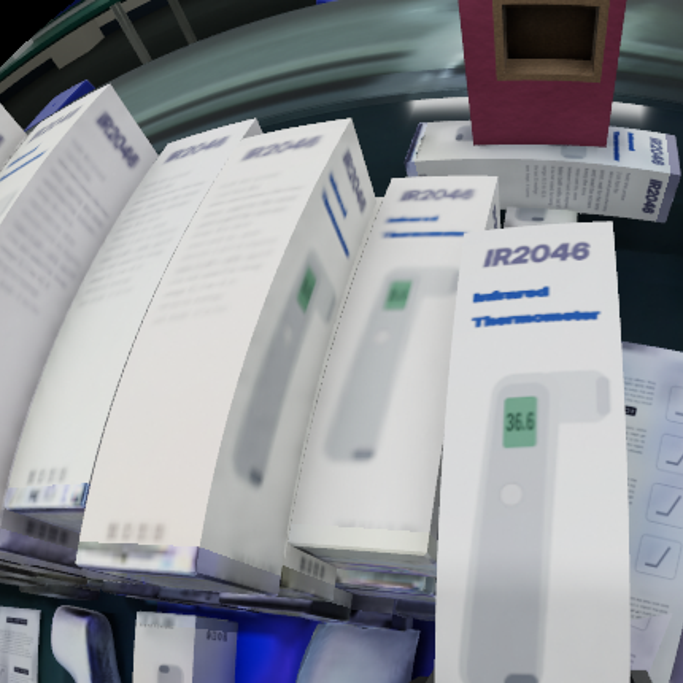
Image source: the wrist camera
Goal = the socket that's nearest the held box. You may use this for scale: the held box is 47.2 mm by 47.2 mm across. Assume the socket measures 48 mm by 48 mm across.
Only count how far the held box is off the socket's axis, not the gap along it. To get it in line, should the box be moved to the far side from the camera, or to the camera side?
To the camera side, 15.8 mm.
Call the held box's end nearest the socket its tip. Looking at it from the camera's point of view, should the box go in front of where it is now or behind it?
front
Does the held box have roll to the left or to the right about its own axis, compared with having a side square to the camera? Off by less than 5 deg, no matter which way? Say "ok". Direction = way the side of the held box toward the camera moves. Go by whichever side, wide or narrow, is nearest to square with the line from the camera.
Left
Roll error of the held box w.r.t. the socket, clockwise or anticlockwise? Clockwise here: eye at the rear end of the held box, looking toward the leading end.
Anticlockwise
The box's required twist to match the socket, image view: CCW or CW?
CW
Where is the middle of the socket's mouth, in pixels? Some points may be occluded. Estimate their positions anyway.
(549, 40)
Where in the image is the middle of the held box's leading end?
(545, 268)
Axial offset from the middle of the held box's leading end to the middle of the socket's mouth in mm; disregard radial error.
Hard to tell at this size: about 146 to 181 mm. A closer look would help.
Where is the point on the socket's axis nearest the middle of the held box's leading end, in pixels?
(542, 238)
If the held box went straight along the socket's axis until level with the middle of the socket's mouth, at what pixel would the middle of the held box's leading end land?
(551, 62)
